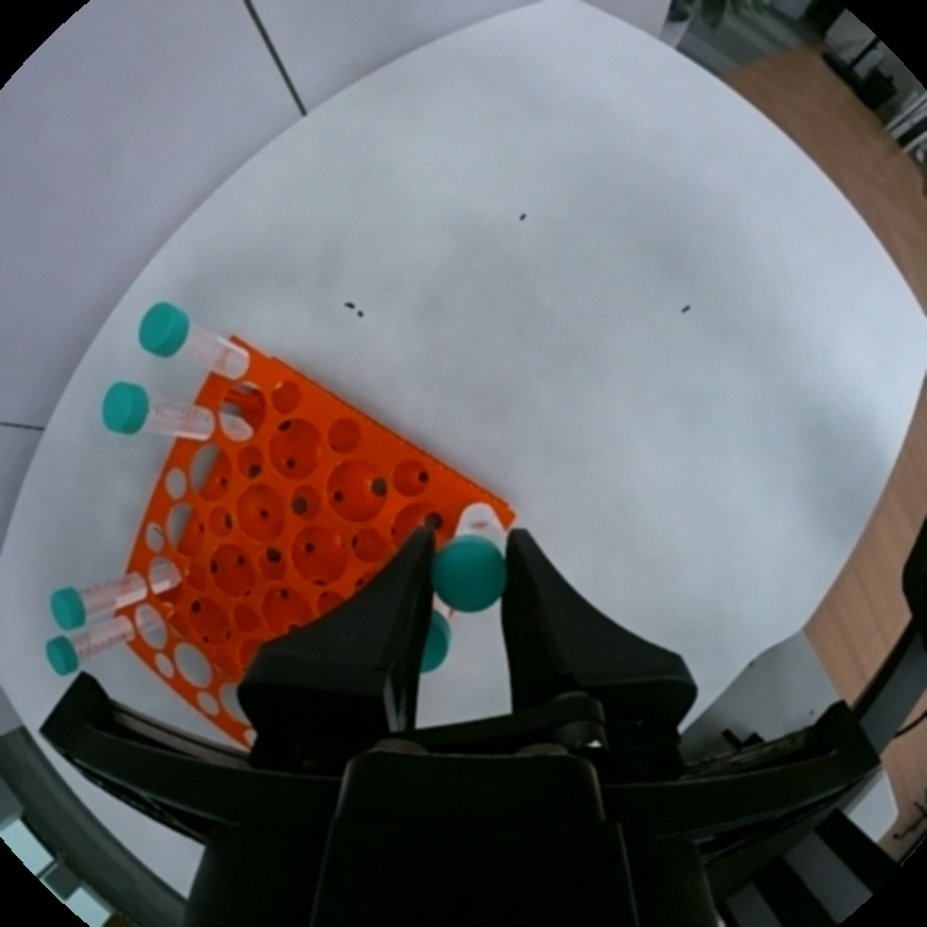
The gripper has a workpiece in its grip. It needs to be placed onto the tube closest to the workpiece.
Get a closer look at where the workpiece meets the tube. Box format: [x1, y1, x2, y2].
[390, 500, 560, 670]
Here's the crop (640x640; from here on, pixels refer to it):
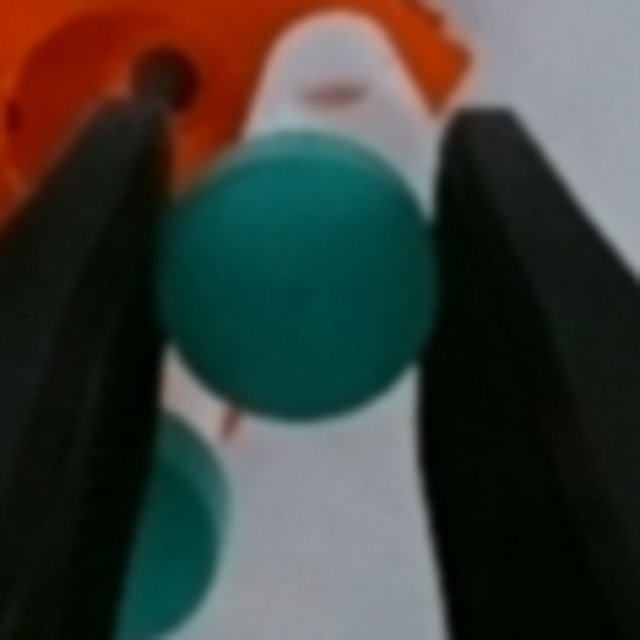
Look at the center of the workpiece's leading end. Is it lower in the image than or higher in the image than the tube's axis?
lower
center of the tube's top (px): (342, 182)
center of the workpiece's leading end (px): (297, 262)
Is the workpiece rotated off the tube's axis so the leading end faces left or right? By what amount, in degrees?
left, 0.6 deg
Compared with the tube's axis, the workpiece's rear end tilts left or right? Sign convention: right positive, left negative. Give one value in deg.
+0.6
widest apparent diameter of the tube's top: 217 px
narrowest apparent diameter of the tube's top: 209 px
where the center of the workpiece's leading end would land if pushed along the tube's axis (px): (297, 261)
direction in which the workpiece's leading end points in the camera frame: [0.01, 0.04, 1.00]
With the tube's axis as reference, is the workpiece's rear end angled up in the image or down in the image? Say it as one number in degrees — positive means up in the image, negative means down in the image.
+1.3
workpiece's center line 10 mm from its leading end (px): (298, 292)
